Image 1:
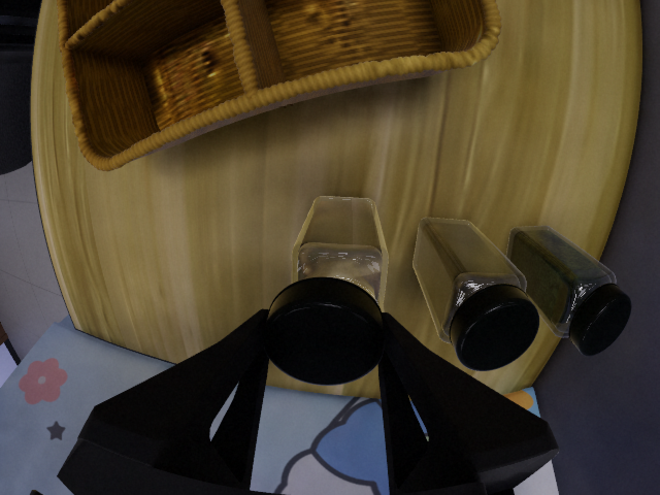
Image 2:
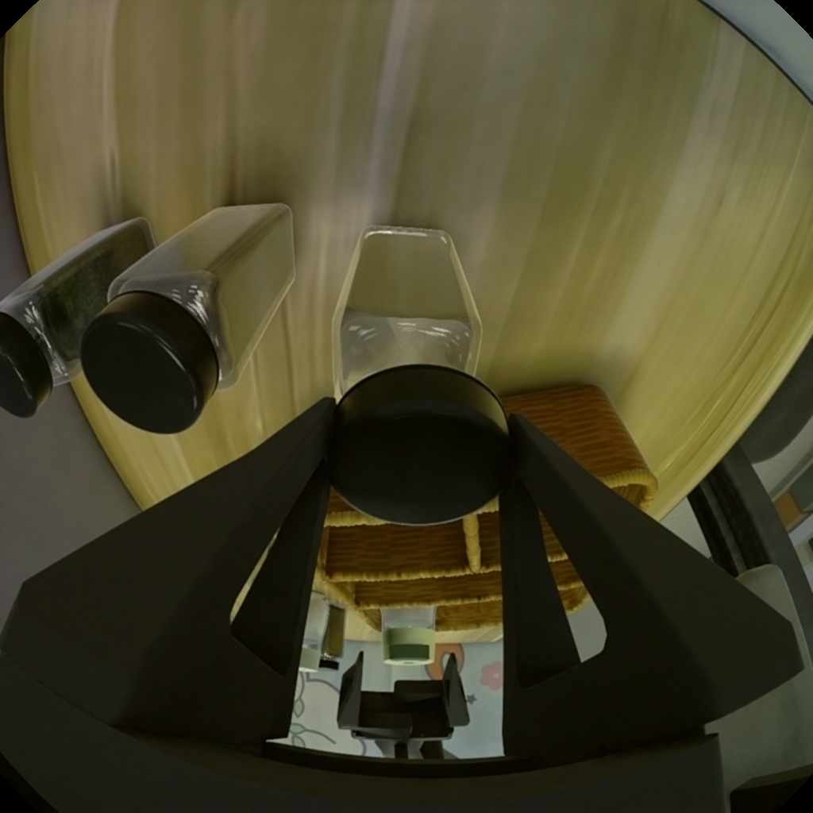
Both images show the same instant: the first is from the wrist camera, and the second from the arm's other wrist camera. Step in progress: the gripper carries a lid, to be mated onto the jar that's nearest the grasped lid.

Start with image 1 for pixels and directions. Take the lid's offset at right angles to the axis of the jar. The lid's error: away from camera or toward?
Away from the camera.
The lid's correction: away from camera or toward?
Toward the camera.
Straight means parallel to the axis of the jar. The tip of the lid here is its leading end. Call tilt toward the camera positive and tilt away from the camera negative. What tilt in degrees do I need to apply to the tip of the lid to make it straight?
-2°
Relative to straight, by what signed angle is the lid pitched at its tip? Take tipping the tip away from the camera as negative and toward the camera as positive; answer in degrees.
+2°
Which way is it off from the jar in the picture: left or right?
Left
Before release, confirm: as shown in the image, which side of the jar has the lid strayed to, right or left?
Left
